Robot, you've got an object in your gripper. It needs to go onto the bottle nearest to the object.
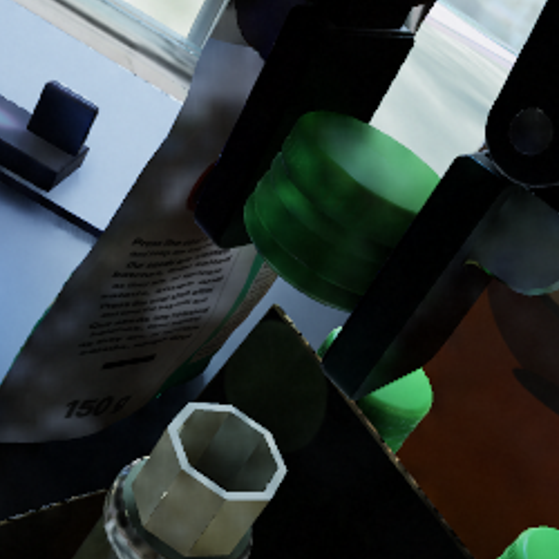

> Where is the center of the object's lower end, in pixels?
[319, 258]

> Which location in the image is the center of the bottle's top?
[229, 449]

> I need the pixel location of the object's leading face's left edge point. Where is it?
[245, 208]

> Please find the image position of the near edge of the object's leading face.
[294, 294]

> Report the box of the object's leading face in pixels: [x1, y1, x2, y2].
[239, 201, 396, 321]

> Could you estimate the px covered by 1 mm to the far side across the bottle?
4.2

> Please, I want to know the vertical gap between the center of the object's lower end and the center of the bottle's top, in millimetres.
35.0

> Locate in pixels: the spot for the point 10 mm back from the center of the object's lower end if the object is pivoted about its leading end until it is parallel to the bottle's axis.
[356, 203]

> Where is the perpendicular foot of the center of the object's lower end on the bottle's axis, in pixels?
[343, 284]

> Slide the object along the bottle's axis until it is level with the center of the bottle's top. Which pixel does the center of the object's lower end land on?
[210, 424]

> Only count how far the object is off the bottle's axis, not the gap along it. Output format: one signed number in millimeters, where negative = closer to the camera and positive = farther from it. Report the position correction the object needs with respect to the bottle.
-2.6

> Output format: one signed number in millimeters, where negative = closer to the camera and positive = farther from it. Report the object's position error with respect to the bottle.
2.6
